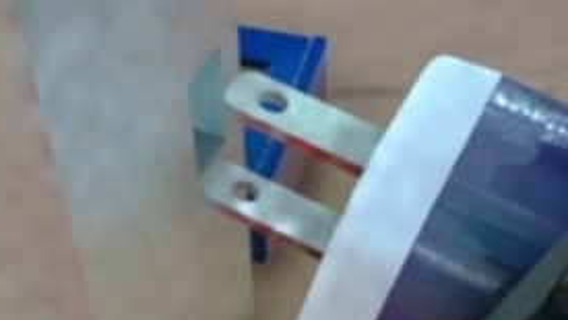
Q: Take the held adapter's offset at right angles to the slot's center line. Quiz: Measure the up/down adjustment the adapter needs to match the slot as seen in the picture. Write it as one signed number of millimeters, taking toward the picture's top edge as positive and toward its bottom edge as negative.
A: +1.8 mm

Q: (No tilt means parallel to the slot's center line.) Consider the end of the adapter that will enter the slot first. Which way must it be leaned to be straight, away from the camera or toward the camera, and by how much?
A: Away from the camera, 11°

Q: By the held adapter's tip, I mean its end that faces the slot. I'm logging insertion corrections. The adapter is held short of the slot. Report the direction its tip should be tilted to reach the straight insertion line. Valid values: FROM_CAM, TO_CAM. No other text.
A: FROM_CAM

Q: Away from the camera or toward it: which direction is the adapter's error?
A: Toward the camera.

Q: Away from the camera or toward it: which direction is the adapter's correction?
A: Away from the camera.

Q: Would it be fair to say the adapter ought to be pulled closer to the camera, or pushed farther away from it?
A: pushed

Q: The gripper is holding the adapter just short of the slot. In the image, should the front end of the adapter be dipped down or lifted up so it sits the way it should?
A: down

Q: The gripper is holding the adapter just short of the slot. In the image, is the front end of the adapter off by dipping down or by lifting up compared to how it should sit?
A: up
